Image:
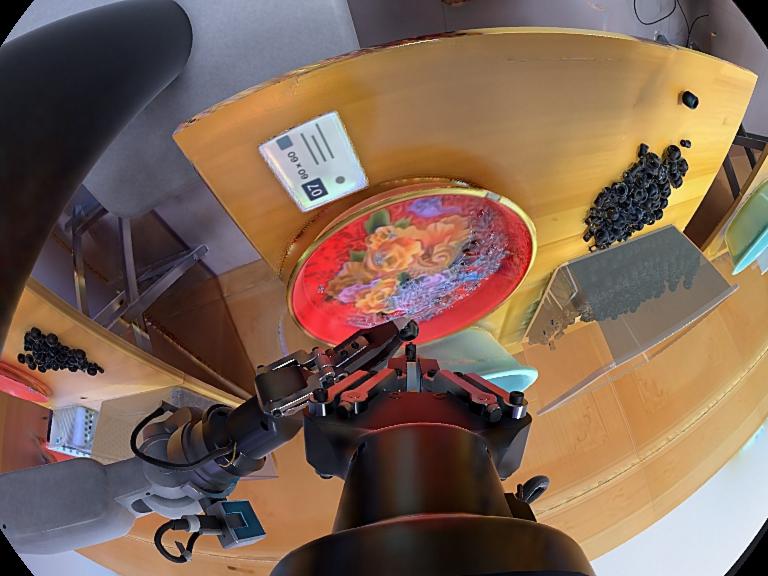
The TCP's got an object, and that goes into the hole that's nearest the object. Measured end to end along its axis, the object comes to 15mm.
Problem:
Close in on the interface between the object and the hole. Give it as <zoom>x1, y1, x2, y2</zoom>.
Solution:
<zoom>340, 290, 440, 390</zoom>
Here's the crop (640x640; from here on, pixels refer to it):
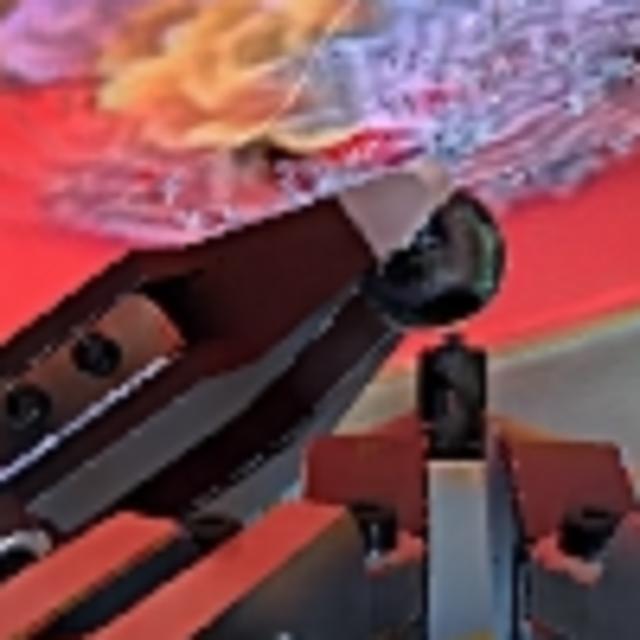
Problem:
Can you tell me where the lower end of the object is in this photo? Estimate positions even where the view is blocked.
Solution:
(454, 333)
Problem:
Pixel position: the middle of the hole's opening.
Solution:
(445, 308)
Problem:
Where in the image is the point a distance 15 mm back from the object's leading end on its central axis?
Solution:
(451, 461)
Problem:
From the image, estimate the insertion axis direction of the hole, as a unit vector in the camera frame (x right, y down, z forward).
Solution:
[-0.21, -0.81, 0.55]
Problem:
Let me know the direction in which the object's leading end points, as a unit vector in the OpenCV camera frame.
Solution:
[0.04, -0.95, 0.31]
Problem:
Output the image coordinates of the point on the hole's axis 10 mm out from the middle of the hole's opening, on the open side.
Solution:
(467, 384)
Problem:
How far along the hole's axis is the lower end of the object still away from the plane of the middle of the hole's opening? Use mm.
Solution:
4 mm
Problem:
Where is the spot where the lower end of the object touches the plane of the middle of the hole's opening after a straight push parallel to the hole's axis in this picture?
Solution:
(444, 301)
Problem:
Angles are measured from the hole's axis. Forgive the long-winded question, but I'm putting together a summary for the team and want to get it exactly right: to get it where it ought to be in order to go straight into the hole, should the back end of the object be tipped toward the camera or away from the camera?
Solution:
Toward
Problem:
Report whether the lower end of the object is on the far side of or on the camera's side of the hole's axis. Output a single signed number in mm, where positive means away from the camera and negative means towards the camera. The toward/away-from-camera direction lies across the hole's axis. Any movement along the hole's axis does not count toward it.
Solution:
-2
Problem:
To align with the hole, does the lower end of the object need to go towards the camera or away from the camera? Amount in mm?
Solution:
Away, 2 mm
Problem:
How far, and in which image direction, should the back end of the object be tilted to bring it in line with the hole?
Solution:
17° to the right
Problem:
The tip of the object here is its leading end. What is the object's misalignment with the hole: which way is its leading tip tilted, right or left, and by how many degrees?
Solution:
Right, 17 degrees
